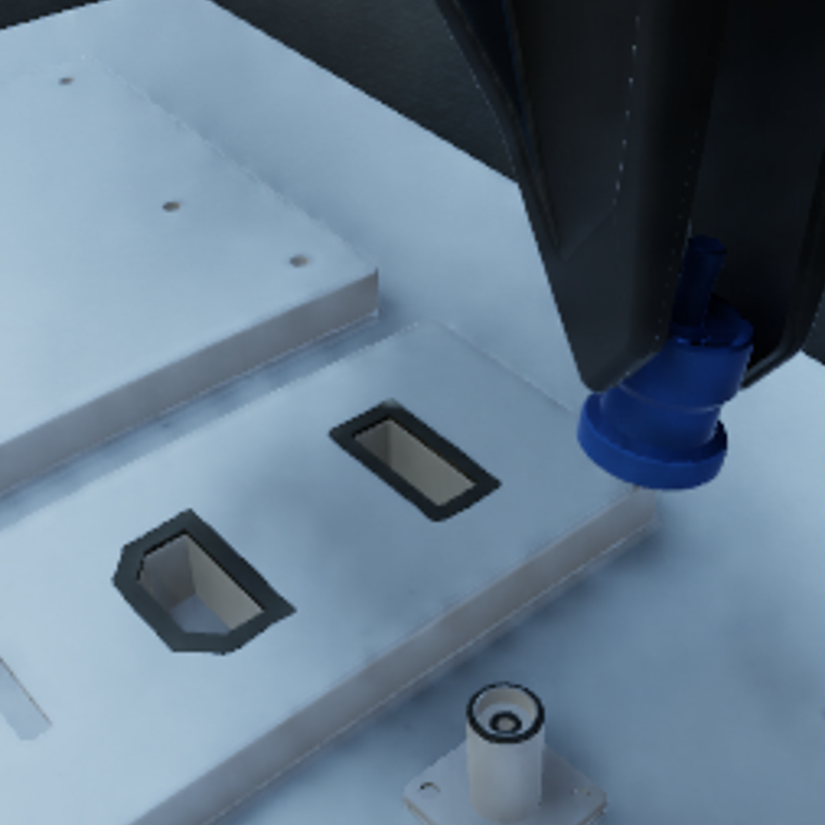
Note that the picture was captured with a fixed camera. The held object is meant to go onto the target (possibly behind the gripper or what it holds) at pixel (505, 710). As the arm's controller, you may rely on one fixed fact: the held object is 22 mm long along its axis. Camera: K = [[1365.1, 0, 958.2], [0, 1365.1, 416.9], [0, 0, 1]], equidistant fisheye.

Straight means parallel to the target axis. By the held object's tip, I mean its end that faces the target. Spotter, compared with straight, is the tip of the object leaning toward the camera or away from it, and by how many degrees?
Toward the camera, 7°
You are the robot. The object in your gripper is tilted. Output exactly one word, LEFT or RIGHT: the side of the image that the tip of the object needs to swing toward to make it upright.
RIGHT
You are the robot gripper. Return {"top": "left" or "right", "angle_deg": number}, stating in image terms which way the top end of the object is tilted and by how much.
{"top": "right", "angle_deg": 7}
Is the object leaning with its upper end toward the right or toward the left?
Its upper end is leaning toward the right.
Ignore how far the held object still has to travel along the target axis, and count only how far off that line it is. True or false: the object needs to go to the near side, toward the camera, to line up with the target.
True
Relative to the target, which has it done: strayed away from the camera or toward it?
away
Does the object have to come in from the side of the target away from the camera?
Yes
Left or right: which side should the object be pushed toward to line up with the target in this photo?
left
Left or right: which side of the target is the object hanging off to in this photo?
right
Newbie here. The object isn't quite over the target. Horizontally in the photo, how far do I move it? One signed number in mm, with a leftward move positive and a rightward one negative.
+12.4 mm
